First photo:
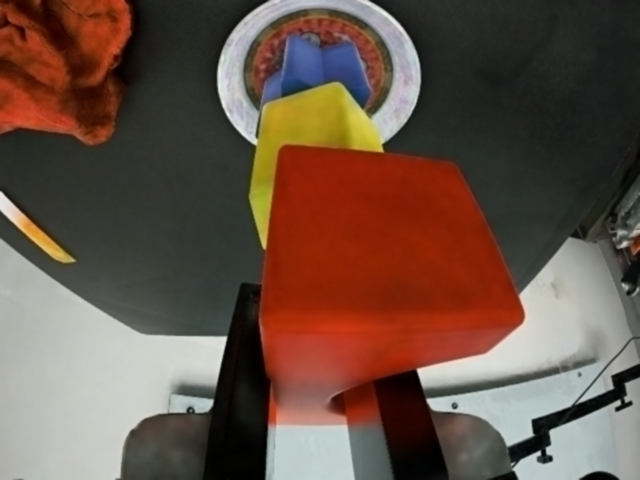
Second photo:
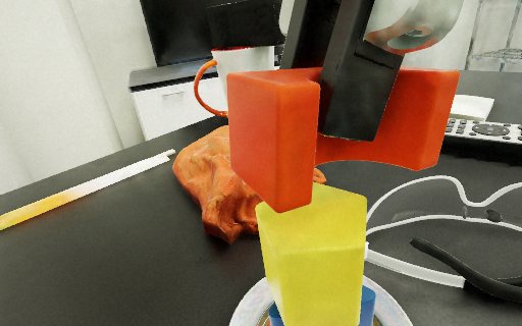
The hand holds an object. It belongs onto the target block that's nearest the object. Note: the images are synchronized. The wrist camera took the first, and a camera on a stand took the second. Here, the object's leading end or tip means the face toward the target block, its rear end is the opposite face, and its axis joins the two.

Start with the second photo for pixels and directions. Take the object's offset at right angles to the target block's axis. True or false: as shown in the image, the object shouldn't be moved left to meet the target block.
False

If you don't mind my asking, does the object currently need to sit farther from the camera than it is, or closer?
closer

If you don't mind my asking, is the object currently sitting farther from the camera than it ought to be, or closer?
farther

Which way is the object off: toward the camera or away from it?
Away from the camera, 2 mm.

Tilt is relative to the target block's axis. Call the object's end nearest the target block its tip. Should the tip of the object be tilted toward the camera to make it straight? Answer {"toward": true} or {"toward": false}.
{"toward": false}

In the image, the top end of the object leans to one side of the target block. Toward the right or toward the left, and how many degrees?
Toward the right, 6°
